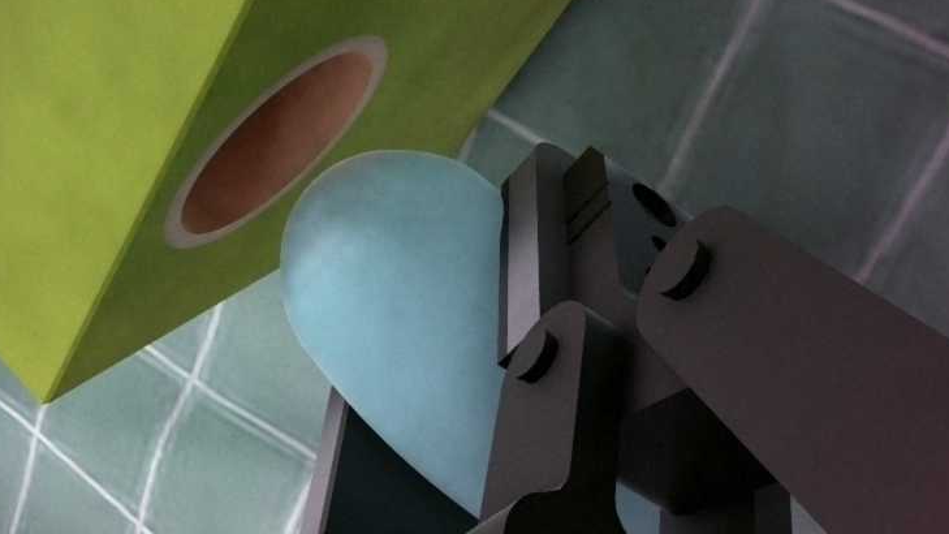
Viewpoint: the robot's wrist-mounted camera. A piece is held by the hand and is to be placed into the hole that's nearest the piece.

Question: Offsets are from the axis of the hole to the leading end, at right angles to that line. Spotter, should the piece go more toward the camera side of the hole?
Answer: No

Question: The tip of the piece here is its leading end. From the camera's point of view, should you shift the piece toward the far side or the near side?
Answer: The far side

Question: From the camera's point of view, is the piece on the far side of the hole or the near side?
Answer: The near side
